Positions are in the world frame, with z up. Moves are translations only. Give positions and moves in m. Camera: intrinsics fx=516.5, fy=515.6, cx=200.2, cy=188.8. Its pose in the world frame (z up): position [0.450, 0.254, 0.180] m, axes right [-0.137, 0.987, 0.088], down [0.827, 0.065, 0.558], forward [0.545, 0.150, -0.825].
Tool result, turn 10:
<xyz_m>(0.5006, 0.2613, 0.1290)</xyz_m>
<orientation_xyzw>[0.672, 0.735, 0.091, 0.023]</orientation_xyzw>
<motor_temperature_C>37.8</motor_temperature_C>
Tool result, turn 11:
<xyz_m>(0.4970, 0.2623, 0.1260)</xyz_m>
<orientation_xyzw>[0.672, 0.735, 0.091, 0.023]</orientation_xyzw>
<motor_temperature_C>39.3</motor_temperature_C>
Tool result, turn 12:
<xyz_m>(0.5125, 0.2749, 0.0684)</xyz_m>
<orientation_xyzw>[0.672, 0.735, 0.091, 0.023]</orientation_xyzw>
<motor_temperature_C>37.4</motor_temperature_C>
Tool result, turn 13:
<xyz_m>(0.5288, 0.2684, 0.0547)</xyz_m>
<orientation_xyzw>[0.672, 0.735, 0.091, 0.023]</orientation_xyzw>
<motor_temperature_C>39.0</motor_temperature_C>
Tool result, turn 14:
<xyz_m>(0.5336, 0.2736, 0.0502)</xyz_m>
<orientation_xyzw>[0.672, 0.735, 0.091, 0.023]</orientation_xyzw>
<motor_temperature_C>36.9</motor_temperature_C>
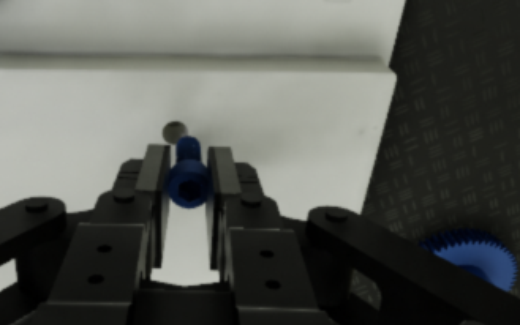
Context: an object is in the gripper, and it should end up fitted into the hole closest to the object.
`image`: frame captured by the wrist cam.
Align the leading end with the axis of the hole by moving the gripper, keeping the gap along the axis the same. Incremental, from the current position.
(-0.0009, -0.0041, 0.0000)
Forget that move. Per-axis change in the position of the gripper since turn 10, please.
(0.0330, 0.0123, -0.0788)
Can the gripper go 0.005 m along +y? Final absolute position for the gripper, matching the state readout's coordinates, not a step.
(0.5336, 0.2786, 0.0502)
